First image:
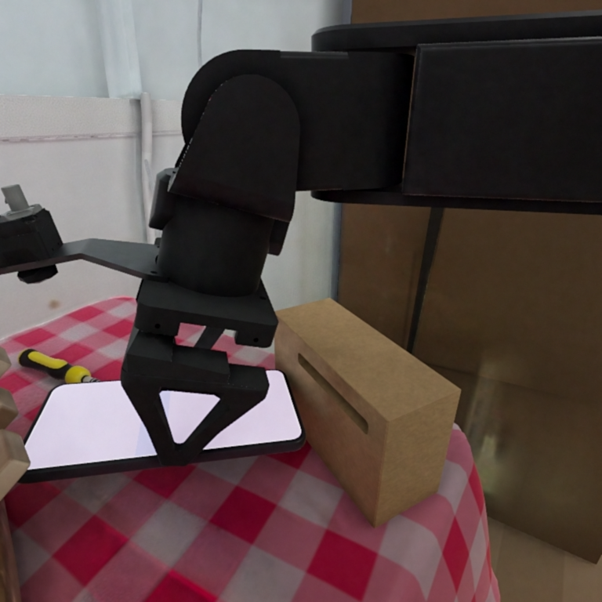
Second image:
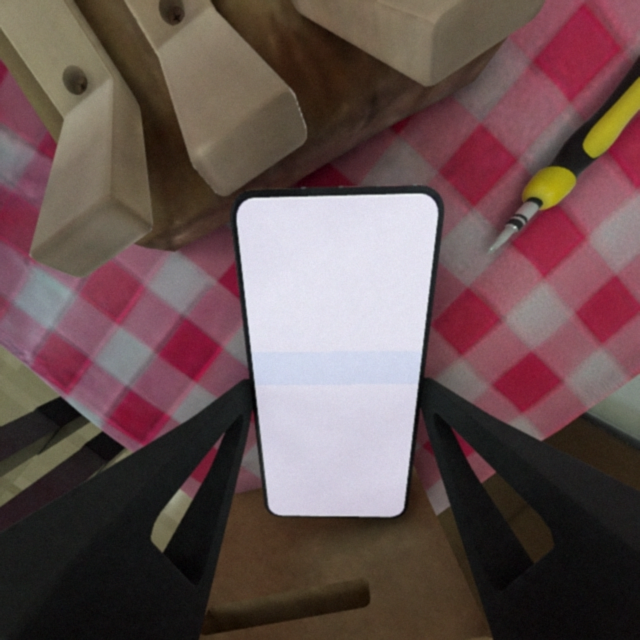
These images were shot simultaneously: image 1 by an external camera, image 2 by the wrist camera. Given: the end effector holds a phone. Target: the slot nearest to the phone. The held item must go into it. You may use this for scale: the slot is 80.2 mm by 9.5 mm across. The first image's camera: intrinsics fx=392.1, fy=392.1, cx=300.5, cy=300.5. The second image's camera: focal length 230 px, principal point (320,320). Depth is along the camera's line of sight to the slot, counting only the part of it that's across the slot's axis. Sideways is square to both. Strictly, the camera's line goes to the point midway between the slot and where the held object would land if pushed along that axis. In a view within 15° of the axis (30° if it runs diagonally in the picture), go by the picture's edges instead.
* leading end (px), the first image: (295,404)
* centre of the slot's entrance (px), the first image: (328,388)
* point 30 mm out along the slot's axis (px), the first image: (286,404)
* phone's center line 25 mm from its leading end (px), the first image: (260,407)
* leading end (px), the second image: (335,512)
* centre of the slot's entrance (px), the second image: (284,606)
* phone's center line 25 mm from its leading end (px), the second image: (335,478)
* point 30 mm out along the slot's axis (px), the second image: (262,557)
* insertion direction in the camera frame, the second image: [0.28, 0.94, 0.19]
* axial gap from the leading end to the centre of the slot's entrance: 8.6 mm
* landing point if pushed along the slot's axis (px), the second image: (339,523)
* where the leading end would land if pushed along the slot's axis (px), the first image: (305,400)
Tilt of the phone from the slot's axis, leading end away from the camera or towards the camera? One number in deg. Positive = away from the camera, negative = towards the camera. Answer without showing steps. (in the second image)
11.3
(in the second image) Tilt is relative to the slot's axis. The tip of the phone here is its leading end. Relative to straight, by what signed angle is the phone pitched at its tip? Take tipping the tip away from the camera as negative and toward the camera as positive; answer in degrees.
-11.3°
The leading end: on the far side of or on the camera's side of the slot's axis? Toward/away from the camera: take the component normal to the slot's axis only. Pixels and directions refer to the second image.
far side
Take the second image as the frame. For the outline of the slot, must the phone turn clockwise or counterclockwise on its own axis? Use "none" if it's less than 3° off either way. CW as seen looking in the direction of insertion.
none
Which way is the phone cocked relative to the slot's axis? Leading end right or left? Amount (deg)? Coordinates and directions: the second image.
11.6° left
